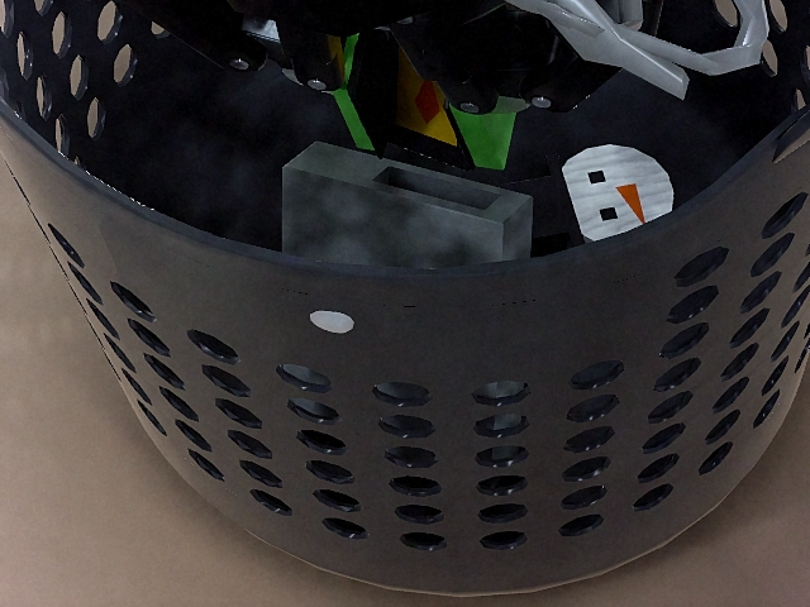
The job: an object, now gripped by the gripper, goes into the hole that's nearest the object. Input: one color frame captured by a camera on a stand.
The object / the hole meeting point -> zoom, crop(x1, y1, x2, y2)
crop(360, 0, 590, 230)
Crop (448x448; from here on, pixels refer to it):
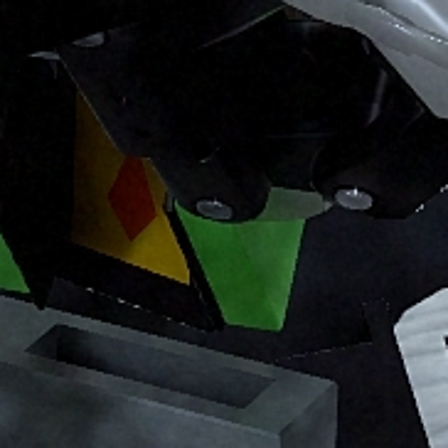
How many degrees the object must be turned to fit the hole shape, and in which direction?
10° counterclockwise
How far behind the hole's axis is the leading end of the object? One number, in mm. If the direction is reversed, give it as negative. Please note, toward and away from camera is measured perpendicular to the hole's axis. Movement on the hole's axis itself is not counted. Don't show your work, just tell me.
0
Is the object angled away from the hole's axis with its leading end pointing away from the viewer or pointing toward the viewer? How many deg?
0°
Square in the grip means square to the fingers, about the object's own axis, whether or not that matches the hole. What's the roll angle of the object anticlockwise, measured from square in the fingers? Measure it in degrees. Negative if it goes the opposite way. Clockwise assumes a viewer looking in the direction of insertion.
-22
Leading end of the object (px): [146, 294]
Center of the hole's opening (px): [149, 365]
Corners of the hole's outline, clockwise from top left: [22, 351], [57, 322], [276, 379], [243, 409]
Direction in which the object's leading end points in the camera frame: [-0.03, 0.87, 0.48]
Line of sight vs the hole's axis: 63°
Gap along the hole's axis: 10 mm
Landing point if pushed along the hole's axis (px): [144, 365]
